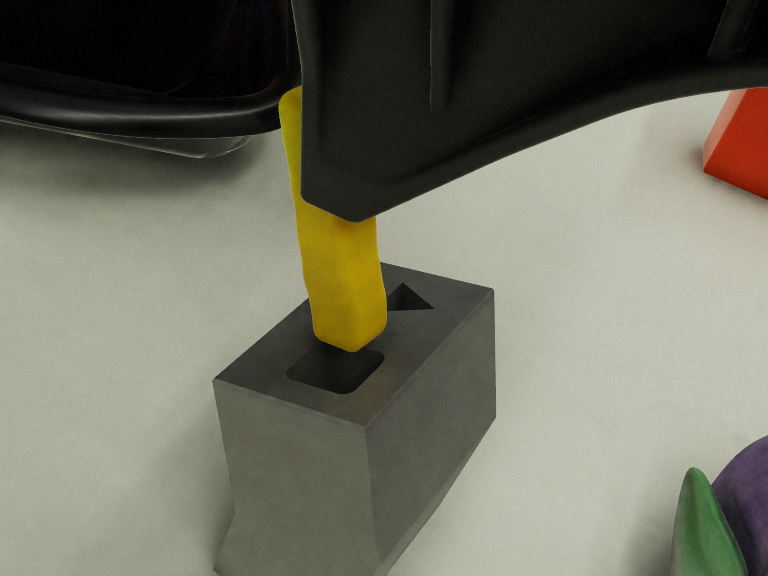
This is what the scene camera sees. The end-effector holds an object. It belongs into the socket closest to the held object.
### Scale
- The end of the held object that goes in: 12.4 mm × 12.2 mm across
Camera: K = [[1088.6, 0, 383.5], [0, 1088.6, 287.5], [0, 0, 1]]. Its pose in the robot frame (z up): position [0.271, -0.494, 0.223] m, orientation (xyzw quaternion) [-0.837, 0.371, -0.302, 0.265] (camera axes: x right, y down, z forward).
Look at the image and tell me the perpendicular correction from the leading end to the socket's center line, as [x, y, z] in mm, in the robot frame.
[-7.2, -1.0, 0.5]
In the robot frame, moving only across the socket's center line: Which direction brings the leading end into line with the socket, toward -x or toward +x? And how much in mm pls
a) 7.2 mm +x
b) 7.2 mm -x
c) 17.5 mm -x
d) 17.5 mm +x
b
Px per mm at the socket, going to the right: 5.1
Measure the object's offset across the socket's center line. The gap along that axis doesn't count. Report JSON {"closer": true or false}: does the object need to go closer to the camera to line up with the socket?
{"closer": true}
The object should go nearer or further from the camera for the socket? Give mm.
Nearer, 6.3 mm.
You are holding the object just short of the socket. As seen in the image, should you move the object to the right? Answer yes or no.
No
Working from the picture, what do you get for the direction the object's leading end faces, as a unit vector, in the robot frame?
[0.02, -0.45, -0.89]
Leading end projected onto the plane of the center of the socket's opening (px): (351,345)
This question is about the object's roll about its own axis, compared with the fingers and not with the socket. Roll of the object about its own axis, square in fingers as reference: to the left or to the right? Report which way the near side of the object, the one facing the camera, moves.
Left
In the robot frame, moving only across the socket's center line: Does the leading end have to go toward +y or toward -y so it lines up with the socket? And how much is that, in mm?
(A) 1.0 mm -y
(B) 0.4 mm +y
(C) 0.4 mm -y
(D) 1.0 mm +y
A
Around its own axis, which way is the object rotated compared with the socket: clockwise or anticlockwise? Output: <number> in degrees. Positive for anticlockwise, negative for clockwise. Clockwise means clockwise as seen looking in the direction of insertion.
-7
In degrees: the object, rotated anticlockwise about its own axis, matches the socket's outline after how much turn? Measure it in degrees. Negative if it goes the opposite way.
7
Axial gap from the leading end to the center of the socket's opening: 1.9 mm
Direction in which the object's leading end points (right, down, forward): [0.08, 0.85, 0.52]
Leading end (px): (351,337)
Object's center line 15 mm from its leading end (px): (343,274)
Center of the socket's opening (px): (335,365)
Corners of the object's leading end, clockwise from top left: (313,342), (346,317), (388,333), (355,359)
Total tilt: 1°
